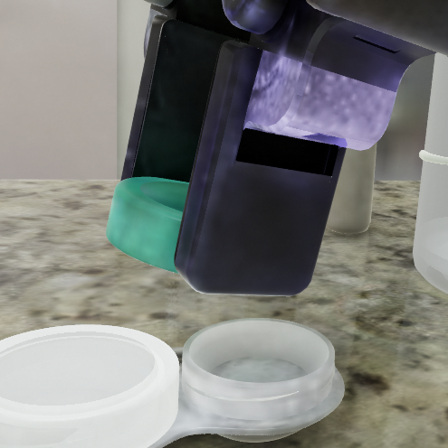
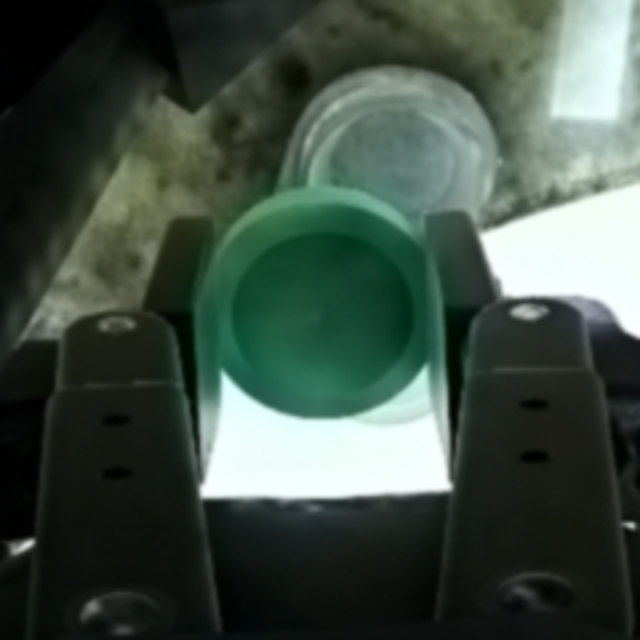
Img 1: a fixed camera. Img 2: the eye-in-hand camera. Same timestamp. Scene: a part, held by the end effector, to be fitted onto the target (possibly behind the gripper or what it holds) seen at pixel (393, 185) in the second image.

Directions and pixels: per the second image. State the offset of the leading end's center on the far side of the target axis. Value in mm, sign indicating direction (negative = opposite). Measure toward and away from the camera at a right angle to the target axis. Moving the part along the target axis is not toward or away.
7.8
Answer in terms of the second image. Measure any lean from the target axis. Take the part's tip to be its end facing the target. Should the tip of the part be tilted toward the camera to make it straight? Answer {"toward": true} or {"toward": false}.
{"toward": true}
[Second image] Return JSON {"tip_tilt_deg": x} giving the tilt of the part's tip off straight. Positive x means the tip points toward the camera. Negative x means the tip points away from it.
{"tip_tilt_deg": -11}
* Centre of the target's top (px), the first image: (261, 347)
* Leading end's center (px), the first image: (199, 250)
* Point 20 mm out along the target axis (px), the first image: (268, 245)
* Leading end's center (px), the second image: (321, 292)
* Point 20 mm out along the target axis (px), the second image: (400, 254)
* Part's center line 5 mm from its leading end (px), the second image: (322, 305)
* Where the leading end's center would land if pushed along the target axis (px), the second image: (322, 235)
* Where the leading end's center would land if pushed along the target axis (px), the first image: (196, 331)
